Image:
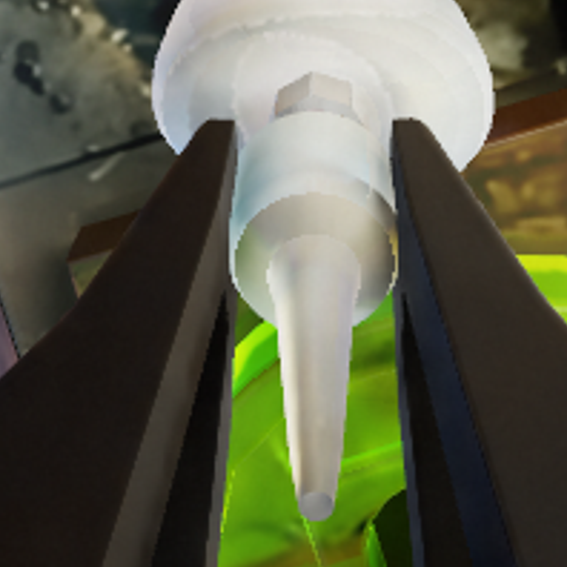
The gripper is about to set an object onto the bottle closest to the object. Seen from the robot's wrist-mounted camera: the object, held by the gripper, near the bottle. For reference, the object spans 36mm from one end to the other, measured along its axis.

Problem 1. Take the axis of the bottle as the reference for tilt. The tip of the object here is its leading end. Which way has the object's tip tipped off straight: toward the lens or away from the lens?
Toward the lens, by 10°.

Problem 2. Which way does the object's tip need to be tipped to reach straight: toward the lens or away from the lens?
Away from the lens, by 10°.

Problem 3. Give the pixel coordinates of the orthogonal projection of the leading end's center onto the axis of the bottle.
(318, 212)

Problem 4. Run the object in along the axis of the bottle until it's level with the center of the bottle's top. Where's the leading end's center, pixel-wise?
(314, 124)

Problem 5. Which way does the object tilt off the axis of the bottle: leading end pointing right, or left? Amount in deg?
left, 1 degree

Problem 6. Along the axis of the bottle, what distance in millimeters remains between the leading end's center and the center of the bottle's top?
16 mm

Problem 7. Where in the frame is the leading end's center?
(313, 185)

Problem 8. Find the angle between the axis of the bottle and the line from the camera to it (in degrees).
23 degrees

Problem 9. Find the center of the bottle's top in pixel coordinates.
(318, 148)

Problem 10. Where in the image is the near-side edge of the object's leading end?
(314, 111)

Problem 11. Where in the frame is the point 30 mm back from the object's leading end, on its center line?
(315, 440)

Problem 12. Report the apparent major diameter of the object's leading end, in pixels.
163 px

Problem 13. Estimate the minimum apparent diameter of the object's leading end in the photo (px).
146 px

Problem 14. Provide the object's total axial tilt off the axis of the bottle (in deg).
10 degrees
